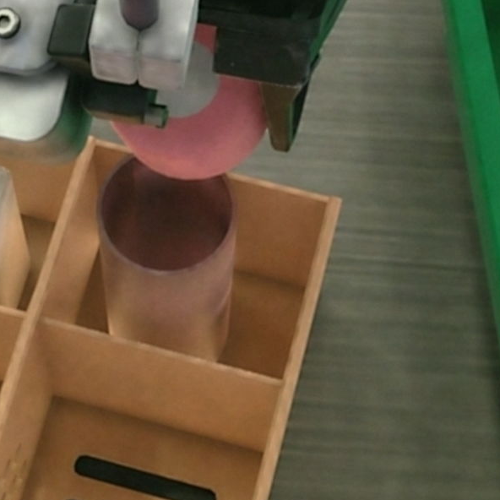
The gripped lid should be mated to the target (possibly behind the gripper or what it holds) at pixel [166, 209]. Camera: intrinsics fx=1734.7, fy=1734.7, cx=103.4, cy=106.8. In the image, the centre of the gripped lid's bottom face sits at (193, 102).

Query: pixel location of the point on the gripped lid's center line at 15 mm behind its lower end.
(185, 87)
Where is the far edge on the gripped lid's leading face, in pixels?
(191, 26)
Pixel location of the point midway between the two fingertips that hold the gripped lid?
(186, 135)
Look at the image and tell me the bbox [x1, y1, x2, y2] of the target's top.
[95, 144, 238, 276]
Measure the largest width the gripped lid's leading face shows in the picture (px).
158 px
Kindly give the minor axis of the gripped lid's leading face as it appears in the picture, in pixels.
149 px
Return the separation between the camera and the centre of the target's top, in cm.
50.7 cm
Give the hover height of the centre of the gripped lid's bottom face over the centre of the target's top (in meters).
0.031 m
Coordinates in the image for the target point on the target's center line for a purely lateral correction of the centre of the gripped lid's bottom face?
(166, 167)
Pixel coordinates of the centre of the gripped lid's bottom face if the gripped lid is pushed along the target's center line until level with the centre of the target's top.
(192, 147)
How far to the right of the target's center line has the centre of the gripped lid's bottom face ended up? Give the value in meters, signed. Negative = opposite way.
0.008
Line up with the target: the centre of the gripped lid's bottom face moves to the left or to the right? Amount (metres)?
Left, 0.008 m
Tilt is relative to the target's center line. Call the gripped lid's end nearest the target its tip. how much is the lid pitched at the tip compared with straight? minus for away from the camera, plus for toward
-10.0°
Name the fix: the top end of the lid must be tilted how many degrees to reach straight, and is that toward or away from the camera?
10.0 degrees away from the camera
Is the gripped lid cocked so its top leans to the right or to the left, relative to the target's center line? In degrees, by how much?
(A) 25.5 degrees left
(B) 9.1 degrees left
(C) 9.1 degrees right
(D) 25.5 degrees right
B
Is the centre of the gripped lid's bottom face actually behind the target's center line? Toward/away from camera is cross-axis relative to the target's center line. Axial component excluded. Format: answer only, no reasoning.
Yes
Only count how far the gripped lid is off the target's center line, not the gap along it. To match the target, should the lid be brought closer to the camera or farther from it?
Closer
